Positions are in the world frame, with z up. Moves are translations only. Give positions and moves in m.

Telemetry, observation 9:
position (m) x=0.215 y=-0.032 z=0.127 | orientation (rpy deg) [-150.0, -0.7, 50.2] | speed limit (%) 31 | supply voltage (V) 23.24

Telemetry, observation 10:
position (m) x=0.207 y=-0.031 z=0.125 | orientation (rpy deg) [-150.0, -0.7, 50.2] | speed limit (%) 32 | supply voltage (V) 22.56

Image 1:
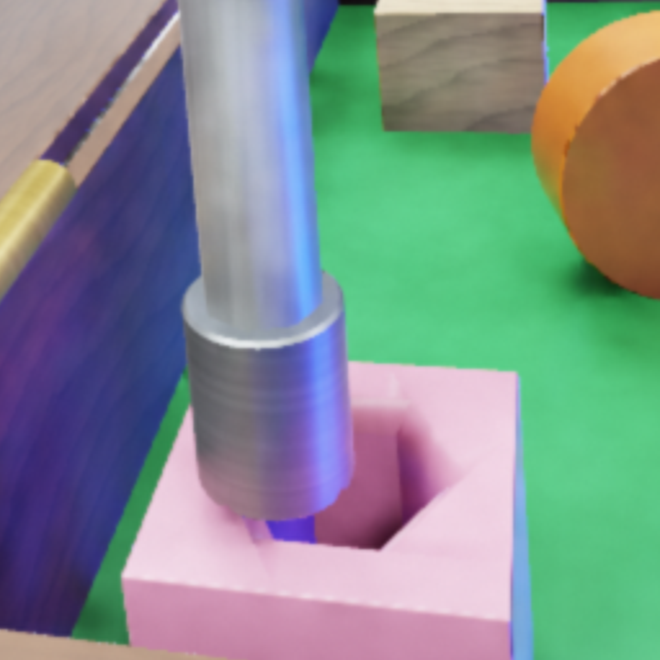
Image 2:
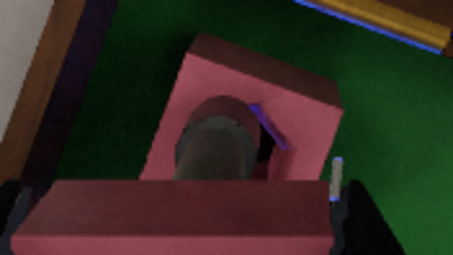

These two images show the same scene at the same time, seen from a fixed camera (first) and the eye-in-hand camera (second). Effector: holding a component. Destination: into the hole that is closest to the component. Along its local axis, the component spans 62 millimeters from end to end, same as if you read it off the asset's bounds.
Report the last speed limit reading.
32%

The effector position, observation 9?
x=0.215 y=-0.032 z=0.127

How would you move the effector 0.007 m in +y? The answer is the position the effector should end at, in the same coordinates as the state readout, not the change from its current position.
x=0.207 y=-0.024 z=0.125
